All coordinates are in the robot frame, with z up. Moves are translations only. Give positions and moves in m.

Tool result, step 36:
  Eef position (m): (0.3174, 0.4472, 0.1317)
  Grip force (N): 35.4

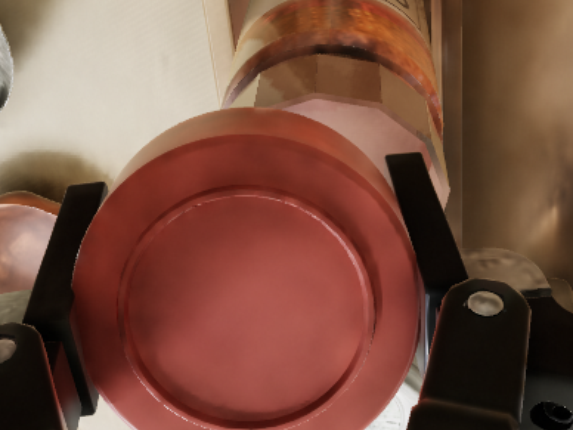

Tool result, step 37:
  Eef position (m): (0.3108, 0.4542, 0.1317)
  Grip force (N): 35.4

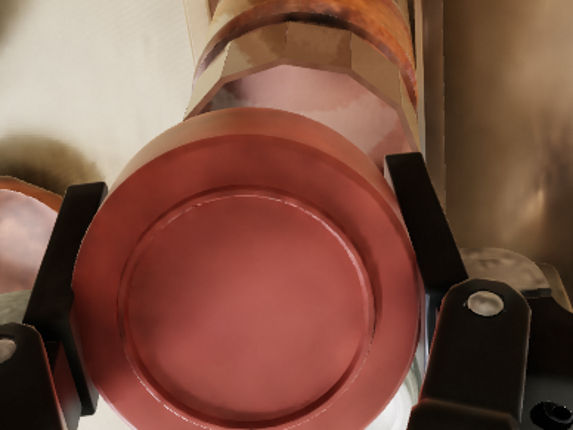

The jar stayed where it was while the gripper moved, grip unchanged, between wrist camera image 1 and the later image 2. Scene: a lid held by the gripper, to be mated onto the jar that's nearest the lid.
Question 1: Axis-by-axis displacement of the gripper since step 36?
(-0.0066, 0.0070, 0.0000)
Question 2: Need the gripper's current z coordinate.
0.1317
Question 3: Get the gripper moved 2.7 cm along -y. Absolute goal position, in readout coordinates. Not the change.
(0.3108, 0.4272, 0.1317)
